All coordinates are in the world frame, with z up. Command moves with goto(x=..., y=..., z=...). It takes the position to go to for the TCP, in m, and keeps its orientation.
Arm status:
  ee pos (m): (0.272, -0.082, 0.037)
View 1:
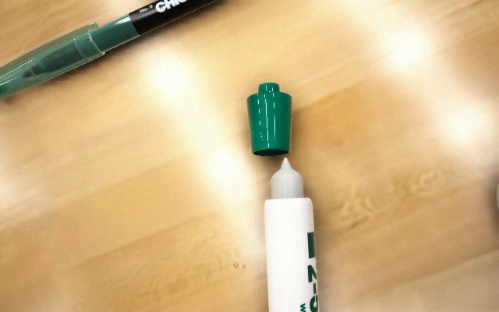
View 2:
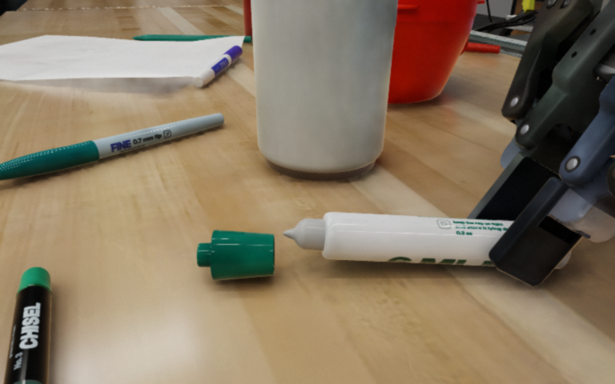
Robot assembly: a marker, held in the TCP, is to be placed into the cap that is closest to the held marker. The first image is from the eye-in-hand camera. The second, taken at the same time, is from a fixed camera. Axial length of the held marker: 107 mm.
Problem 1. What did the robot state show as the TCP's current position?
(0.272, -0.082, 0.037)

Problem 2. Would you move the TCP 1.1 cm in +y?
goto(x=0.272, y=-0.071, z=0.037)
